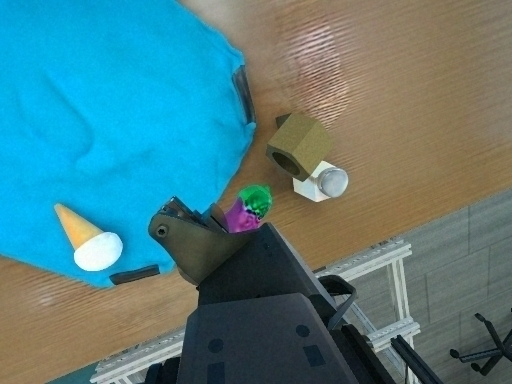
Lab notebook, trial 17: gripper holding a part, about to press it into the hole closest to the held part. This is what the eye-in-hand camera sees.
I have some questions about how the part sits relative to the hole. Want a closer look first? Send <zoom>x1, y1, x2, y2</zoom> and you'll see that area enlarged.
<zoom>190, 110, 350, 270</zoom>
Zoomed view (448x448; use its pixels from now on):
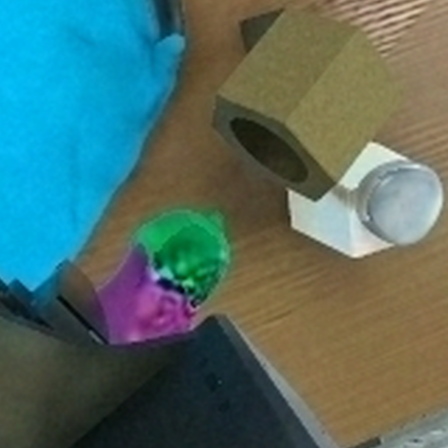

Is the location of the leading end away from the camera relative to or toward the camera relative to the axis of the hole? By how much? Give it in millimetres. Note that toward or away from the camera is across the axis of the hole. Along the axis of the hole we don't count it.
Can't tell exactly from this view: somewhere between 14.0 mm toward and 3.0 mm toward. I'd look again from closer, or from another side.

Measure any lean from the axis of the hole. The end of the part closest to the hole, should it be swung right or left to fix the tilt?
It should be swung left.

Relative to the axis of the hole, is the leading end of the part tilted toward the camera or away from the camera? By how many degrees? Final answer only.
1° toward
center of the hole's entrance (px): (268, 151)
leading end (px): (219, 214)
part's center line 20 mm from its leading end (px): (172, 266)
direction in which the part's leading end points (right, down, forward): [0.67, -0.73, 0.13]

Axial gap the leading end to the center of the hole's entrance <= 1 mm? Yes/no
no
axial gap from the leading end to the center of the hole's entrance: 25.6 mm
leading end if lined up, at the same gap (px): (217, 217)
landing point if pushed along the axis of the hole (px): (272, 147)
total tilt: 4°
